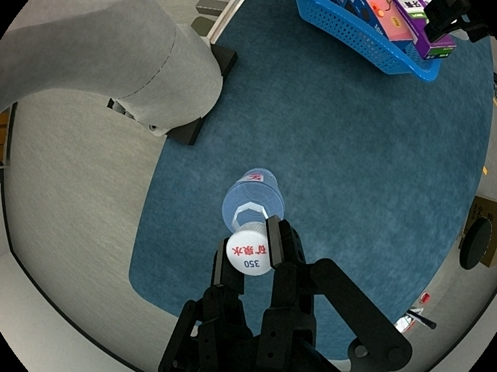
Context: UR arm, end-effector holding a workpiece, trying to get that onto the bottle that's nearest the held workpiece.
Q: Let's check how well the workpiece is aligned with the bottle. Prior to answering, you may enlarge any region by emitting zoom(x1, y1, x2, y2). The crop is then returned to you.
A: zoom(200, 190, 300, 290)
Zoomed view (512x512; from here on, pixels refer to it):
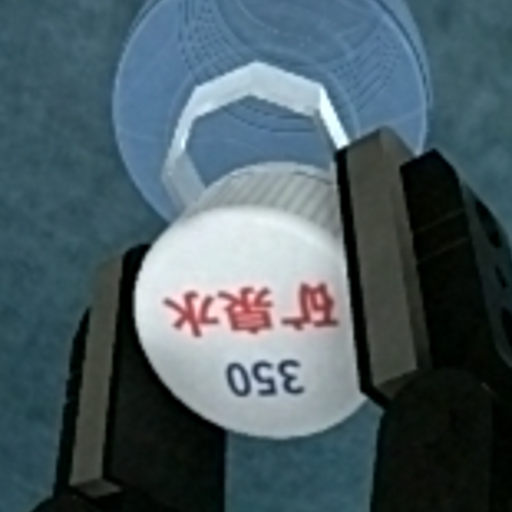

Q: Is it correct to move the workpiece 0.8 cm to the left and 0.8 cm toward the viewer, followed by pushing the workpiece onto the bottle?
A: No. Tilt the workpiece's tail end 13° to the right, pivoting on its leading end. Then make that move, and slide it straight on.
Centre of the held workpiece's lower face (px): (291, 275)
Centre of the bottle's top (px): (253, 175)
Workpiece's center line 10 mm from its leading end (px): (269, 307)
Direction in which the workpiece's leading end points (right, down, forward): [0.31, -0.15, 0.94]
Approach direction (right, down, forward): [0.09, -0.17, 0.98]
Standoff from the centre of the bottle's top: 1.4 cm
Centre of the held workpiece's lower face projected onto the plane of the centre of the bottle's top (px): (295, 235)
